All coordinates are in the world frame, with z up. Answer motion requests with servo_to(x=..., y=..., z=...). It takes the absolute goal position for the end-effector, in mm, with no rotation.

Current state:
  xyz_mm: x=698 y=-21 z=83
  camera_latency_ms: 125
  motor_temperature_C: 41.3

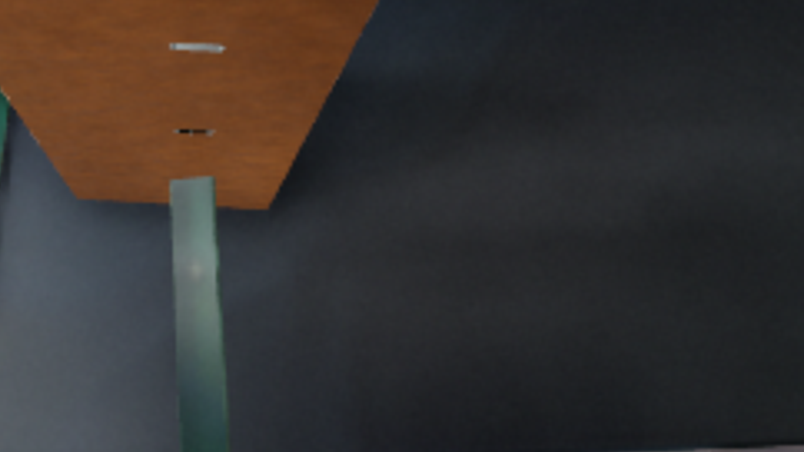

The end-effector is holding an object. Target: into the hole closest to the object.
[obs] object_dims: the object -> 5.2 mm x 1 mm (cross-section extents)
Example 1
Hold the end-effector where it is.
servo_to(x=698, y=-21, z=83)
